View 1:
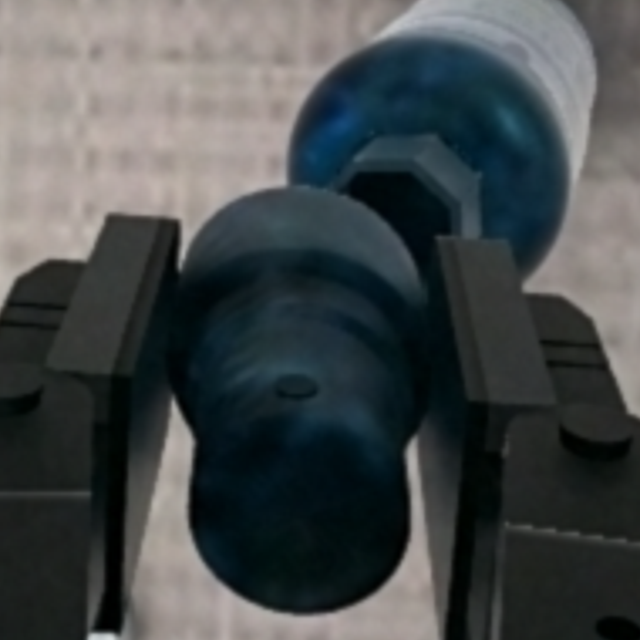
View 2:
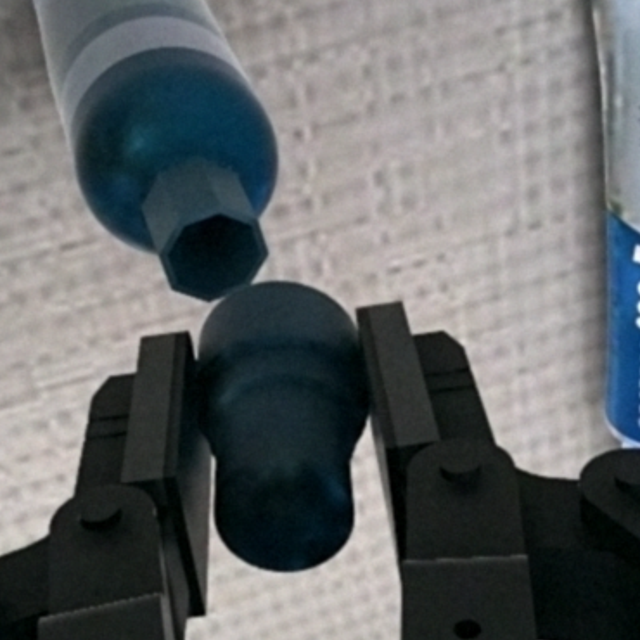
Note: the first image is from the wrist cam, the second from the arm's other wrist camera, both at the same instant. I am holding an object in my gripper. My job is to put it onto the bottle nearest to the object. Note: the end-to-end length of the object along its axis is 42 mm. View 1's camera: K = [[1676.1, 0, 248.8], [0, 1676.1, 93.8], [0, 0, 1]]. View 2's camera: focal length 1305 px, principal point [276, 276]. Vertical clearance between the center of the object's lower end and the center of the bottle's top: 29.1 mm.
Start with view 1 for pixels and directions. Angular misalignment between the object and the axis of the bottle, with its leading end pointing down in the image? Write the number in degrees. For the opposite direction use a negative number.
-7.6
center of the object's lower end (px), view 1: [300, 297]
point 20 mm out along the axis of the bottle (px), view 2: [240, 320]
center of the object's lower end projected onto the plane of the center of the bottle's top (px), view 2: [237, 250]
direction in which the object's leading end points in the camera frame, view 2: [-0.04, -0.46, 0.89]
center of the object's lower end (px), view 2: [280, 348]
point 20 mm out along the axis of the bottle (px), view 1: [356, 280]

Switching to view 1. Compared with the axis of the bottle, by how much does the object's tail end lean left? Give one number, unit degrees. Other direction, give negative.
-10.4

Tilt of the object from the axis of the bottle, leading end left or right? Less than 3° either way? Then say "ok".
left
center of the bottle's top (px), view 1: [386, 236]
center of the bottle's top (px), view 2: [214, 255]
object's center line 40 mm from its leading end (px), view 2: [293, 514]

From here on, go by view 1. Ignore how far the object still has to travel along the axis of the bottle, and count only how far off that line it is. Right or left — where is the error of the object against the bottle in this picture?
Left

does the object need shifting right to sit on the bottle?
yes
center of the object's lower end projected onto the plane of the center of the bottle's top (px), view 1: [352, 230]
